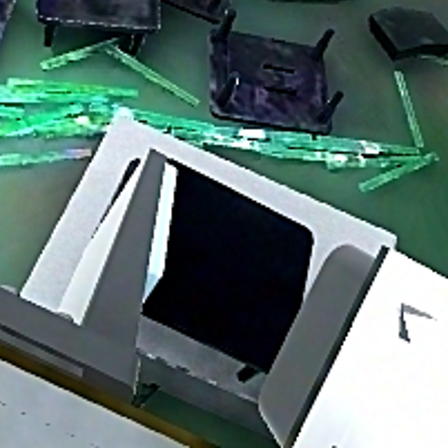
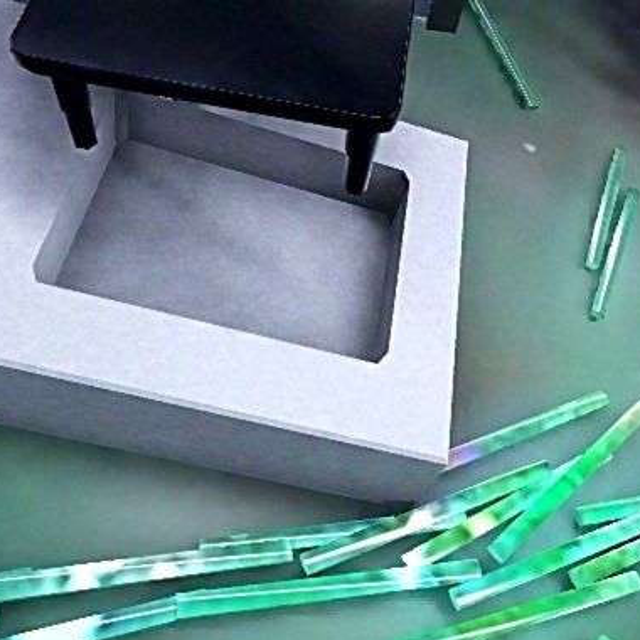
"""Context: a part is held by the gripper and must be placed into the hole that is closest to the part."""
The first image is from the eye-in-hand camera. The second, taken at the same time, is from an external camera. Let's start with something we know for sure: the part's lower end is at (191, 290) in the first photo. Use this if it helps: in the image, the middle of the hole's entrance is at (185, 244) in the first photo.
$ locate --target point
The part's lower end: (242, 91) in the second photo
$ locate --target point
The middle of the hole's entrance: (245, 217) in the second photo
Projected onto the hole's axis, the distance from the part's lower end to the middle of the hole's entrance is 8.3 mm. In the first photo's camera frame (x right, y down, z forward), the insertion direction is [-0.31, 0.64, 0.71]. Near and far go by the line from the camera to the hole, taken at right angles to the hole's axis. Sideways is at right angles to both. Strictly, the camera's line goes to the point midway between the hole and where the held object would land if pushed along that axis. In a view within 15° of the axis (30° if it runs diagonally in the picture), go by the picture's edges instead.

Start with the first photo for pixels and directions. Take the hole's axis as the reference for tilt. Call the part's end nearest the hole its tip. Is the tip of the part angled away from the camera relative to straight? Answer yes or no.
no

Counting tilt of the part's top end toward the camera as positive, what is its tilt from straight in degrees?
-5°

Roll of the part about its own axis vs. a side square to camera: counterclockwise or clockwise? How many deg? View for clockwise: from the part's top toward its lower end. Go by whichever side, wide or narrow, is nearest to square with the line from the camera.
Counterclockwise, 23 degrees

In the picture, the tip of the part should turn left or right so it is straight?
right

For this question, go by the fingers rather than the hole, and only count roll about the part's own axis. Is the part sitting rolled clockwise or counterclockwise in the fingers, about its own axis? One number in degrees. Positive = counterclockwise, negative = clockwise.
-1

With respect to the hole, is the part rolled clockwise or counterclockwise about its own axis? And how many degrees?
Counterclockwise, 1 degree

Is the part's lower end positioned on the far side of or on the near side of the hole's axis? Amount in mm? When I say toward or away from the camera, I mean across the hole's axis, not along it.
Near side, 14.8 mm

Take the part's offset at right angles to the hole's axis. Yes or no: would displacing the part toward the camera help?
No

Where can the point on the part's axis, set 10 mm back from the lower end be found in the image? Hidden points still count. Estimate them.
(208, 272)

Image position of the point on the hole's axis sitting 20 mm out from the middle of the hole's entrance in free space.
(206, 207)

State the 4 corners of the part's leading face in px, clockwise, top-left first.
(140, 204), (273, 270), (247, 385), (95, 312)

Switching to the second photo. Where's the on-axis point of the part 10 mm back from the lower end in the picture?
(240, 31)

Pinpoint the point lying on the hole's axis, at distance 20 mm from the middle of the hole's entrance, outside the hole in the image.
(265, 107)

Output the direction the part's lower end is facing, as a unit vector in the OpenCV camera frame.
[-0.15, 0.48, 0.86]

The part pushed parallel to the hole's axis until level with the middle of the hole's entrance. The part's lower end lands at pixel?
(236, 135)

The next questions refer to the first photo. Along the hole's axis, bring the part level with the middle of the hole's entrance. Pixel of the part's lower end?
(182, 303)
